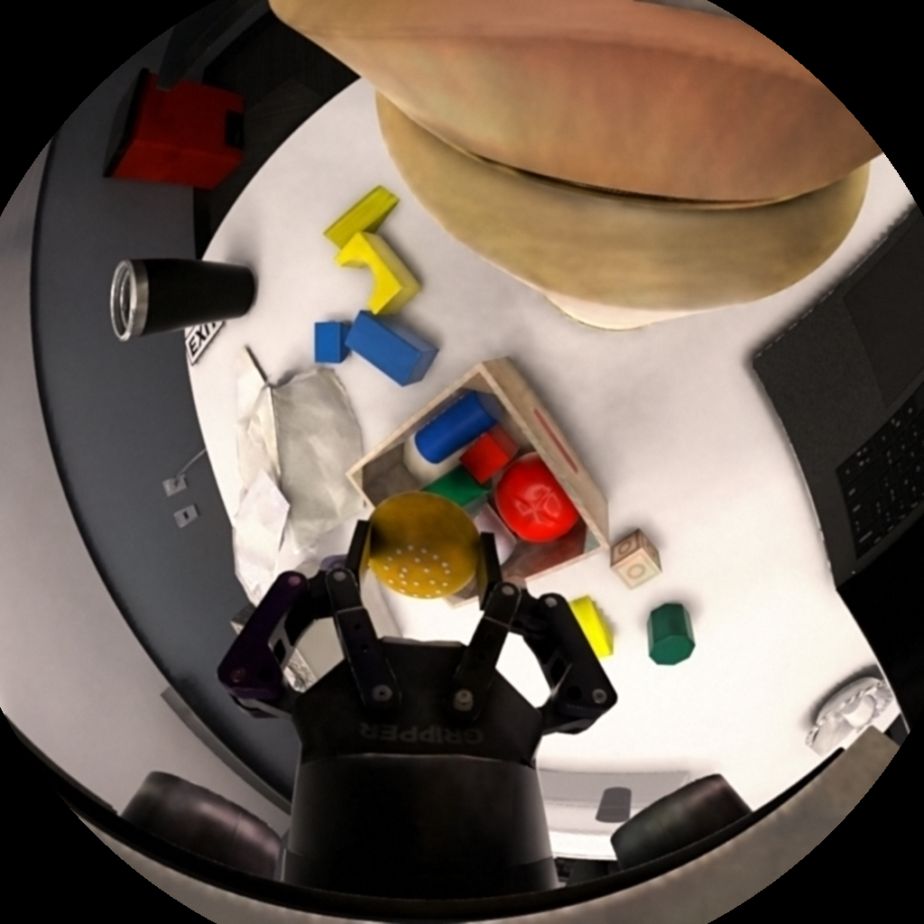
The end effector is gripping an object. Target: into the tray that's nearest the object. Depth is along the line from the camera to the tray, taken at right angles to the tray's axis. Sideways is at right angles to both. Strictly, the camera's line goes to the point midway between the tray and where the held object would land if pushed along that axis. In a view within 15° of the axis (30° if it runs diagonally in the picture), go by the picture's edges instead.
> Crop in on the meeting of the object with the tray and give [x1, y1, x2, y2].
[240, 170, 740, 670]
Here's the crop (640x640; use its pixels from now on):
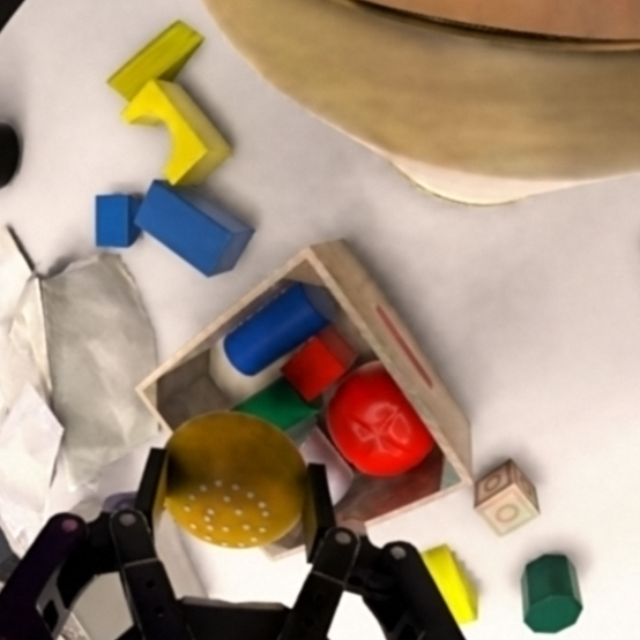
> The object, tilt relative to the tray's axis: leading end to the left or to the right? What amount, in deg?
12° left
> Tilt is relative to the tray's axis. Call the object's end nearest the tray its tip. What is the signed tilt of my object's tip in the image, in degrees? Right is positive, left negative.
-12°
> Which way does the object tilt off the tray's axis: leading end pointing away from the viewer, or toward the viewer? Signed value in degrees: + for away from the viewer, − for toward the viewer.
9
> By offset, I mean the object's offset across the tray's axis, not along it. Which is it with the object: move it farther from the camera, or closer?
Move it closer to the camera, 11.1 mm.
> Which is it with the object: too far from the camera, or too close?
Too far from the camera, 11.1 mm.
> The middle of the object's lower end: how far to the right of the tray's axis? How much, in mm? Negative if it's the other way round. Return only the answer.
-6.7
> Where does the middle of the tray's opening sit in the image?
(287, 434)
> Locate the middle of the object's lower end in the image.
(234, 476)
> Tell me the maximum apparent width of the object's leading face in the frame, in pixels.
147
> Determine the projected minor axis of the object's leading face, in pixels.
120
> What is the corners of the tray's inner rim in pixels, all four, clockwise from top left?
(142, 390), (308, 255), (461, 480), (272, 557)
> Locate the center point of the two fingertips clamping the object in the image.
(236, 466)
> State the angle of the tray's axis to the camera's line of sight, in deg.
34
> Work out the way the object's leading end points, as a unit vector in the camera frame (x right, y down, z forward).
[0.10, -0.34, 0.94]
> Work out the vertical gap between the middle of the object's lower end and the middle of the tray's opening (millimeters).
35.7
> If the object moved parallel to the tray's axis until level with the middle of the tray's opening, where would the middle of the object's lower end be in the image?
(265, 439)
